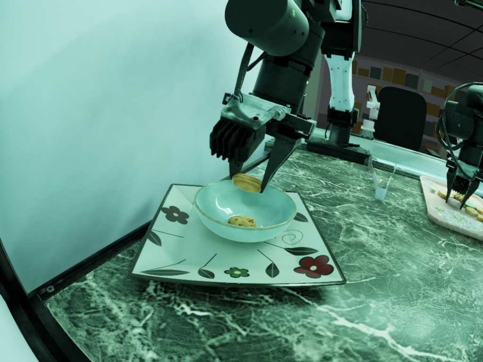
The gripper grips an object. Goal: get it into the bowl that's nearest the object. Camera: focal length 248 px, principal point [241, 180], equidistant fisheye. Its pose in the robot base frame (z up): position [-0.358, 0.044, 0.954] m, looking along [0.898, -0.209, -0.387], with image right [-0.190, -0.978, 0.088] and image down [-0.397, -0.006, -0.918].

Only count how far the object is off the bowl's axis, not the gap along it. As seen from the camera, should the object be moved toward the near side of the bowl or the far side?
near

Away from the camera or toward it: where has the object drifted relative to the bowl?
Away from it

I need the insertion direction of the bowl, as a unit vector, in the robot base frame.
[0.00, 0.00, -1.00]

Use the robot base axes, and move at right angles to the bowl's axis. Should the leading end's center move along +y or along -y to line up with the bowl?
+y

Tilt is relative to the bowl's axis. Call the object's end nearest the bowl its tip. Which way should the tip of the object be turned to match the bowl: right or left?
Right

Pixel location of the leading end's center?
[246, 185]

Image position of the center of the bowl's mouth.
[246, 200]

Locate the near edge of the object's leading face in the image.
[246, 191]

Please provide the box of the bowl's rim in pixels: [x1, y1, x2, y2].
[197, 180, 294, 227]

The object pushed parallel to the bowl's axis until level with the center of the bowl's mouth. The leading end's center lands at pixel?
[245, 193]

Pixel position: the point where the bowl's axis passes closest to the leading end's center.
[247, 191]
